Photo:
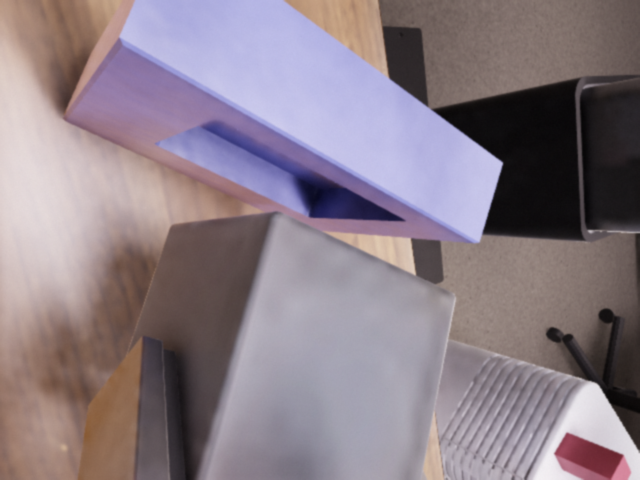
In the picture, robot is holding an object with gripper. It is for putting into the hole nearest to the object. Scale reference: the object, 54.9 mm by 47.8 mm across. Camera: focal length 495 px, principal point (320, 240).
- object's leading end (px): (311, 257)
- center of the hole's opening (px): (275, 181)
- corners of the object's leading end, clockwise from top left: (169, 222), (277, 207), (459, 293), (329, 284)
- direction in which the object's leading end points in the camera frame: [0.25, -0.94, 0.23]
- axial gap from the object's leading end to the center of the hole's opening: 17.3 mm
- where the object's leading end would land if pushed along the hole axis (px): (334, 191)
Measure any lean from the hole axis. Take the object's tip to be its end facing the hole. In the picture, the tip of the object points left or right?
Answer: left
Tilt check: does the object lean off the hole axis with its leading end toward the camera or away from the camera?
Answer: away
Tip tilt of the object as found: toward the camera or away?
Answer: As found, the tip is tilted 5° away from the camera.
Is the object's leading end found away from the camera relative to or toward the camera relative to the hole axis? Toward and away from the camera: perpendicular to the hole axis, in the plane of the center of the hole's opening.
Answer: toward
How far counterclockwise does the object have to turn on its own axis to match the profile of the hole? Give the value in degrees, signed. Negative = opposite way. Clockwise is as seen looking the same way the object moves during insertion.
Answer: 4
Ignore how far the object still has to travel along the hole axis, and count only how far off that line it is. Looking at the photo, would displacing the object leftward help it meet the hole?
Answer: Yes
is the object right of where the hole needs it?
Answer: yes
